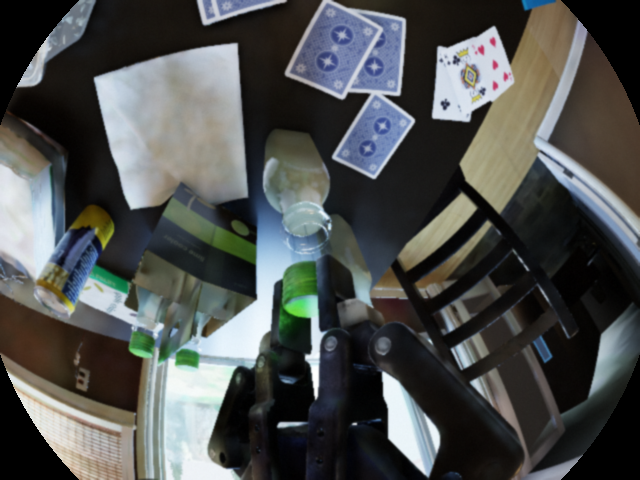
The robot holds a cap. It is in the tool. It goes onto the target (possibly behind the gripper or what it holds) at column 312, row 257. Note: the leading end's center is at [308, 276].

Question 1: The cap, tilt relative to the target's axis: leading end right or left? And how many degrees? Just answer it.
Right, 7°

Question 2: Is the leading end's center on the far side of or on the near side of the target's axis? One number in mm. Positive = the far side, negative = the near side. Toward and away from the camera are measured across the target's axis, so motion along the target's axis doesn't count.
9.4

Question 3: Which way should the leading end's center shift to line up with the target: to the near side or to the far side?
Near side
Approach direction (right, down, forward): [-0.18, -0.66, 0.73]
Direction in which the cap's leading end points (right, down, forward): [-0.06, -0.72, 0.69]
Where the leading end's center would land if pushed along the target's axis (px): [307, 270]
